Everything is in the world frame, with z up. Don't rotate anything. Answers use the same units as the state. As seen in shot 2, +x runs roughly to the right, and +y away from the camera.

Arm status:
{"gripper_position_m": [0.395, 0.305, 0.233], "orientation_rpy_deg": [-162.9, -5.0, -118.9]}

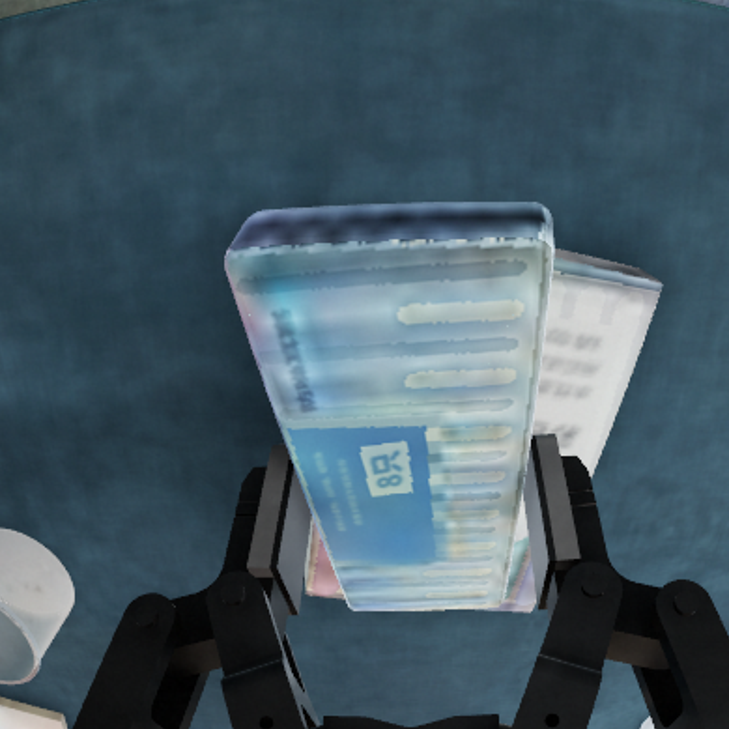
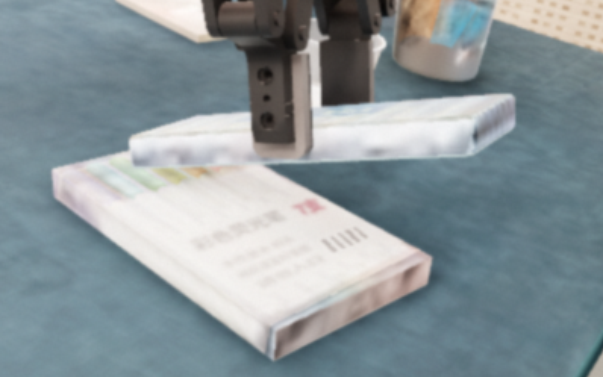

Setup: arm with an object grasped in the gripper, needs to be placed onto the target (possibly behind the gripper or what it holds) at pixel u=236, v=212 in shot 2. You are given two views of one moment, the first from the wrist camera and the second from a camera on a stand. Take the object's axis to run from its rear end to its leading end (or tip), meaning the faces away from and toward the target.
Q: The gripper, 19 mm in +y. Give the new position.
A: [0.395, 0.324, 0.233]
